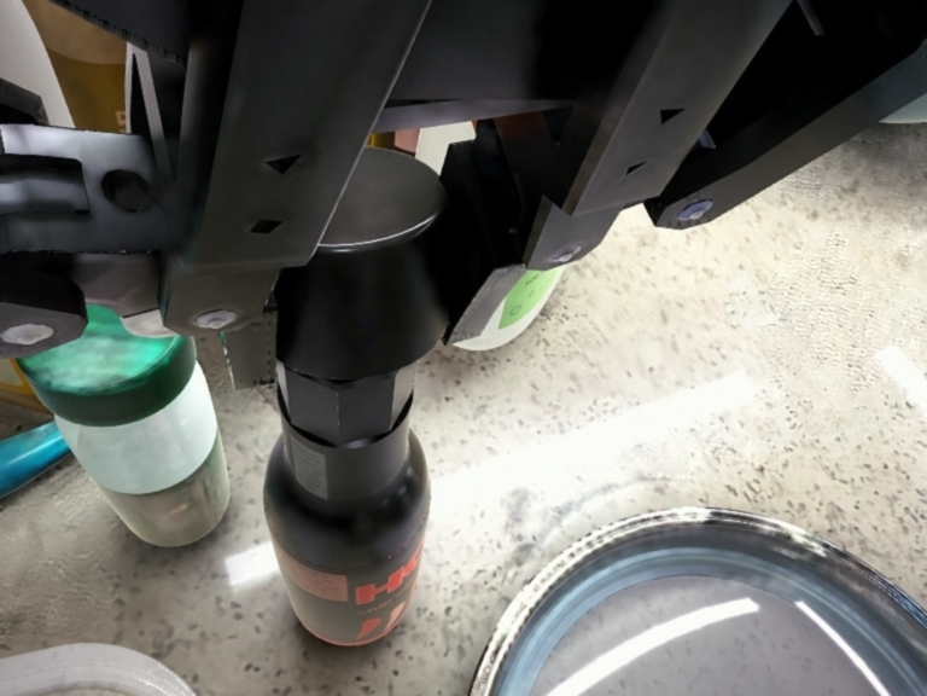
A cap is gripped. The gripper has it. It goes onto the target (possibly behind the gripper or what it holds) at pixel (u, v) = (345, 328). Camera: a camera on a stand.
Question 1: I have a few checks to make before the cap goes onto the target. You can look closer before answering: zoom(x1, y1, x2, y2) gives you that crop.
zoom(70, 30, 530, 490)
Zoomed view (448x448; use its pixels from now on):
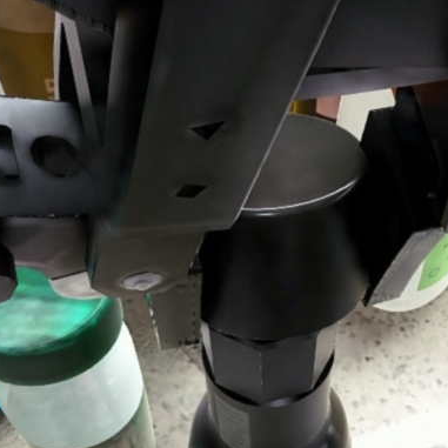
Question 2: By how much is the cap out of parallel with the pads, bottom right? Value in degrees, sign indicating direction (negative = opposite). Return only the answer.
0
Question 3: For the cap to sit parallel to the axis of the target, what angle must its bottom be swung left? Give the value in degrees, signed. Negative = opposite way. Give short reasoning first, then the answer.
Bottom at [278, 277]
20 mm back along its center line: [271, 184]
If it were straight, that would be at [279, 203]
The difference has a component of 8.2 px left
At about 6.12 px/mm, that's 8.2 / 6.12 = 1.3 mm
Its upper end leans asin(1.3 / 20) = 4° that way, so its bottom points right
Answer: +4
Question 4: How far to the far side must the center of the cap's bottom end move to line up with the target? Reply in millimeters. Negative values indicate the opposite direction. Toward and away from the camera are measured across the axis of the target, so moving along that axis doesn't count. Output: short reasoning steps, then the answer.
Bottom at [278, 277], target at [268, 290]
Gap along the axis ≈ 11.1 mm
Pushed straight on, it lands at [277, 311]
Its miss has a component of 20.9 px to the near side
Scale that way ≈ 4.08 px/mm
Offset = 20.9 / 4.08 = 5.1 mm
Answer: +5.1
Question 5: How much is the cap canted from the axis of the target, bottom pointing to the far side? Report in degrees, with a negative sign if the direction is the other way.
-14
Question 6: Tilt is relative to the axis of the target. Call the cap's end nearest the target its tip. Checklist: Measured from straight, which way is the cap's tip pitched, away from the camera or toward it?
The tip is pitched 14° toward the camera.
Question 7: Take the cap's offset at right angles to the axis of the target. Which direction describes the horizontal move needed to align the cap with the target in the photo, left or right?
Left
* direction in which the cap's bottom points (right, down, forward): [-0.04, 0.75, 0.66]
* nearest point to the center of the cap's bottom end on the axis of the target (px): [268, 256]
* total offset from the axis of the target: 5.5 mm
